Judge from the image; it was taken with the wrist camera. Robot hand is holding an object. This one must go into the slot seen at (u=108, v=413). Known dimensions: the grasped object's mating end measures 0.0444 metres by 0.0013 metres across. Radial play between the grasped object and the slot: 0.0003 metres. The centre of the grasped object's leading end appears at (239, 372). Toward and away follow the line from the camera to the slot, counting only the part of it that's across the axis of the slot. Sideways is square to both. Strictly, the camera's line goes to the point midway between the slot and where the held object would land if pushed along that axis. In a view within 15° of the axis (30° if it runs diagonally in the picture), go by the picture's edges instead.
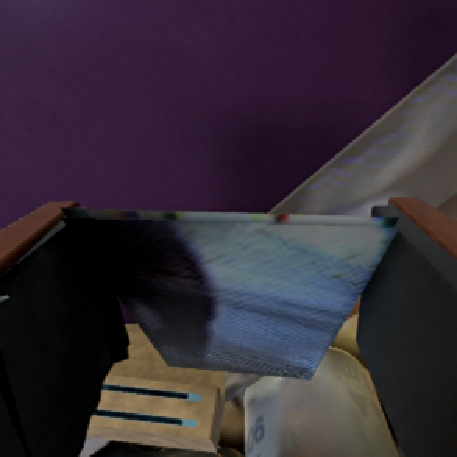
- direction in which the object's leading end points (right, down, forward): [-0.05, 0.41, 0.91]
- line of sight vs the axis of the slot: 21°
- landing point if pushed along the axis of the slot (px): (240, 375)
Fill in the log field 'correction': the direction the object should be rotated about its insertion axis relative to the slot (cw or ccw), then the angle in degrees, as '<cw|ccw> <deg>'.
cw 2
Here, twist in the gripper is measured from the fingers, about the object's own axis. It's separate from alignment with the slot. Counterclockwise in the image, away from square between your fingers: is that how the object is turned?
No
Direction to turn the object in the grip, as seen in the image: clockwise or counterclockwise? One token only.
counterclockwise
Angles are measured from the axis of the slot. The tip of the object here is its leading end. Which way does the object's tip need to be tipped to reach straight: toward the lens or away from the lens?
Toward the lens, by 5°.
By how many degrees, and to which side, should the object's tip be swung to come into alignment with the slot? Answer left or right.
3 degrees, left
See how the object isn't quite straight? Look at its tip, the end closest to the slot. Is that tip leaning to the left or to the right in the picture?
Right
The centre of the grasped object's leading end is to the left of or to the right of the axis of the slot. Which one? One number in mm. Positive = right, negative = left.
39
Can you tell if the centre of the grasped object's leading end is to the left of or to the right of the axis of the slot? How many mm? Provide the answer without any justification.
right, 39 mm
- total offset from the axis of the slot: 41 mm
